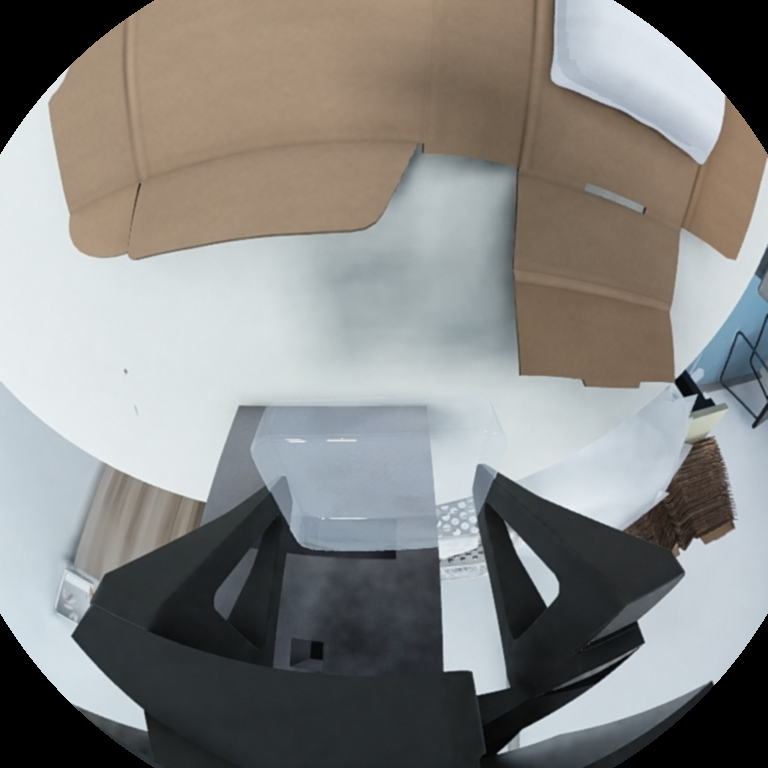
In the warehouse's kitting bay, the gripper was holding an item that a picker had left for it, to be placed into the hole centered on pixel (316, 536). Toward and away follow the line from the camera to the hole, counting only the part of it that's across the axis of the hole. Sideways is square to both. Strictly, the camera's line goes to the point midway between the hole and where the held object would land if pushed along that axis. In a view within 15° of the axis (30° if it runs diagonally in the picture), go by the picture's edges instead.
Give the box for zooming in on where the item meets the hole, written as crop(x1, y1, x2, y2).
crop(60, 298, 530, 768)
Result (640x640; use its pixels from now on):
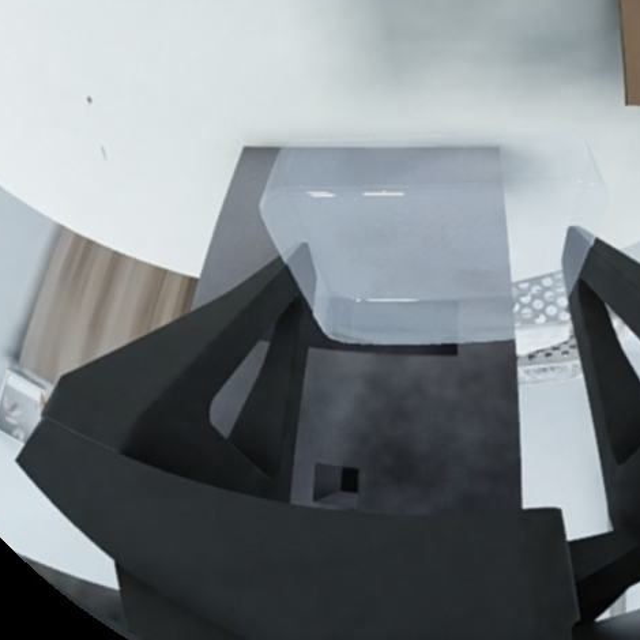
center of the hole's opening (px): (349, 324)
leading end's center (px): (440, 321)
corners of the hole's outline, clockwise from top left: (256, 288), (459, 300), (459, 355), (245, 338)
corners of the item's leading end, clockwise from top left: (344, 300), (535, 293), (543, 336), (339, 343)
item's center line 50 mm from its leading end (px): (435, 228)
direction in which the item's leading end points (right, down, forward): [0.02, 0.80, 0.60]
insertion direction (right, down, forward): [0.02, 0.69, 0.72]
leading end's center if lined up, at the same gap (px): (345, 319)
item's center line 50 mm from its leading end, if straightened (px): (435, 260)
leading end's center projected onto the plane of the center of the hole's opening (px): (441, 326)

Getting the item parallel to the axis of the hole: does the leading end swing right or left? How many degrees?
right, 4.1°

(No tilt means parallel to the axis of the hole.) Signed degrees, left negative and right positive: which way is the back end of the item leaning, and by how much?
+4.1°

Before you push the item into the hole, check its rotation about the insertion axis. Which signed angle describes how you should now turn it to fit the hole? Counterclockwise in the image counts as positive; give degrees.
-2.3°

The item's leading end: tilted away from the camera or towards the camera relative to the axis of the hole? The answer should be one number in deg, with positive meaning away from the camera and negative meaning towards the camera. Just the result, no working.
-8.7

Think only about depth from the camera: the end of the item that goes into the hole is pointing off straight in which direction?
Toward the camera
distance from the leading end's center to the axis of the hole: 31.6 mm
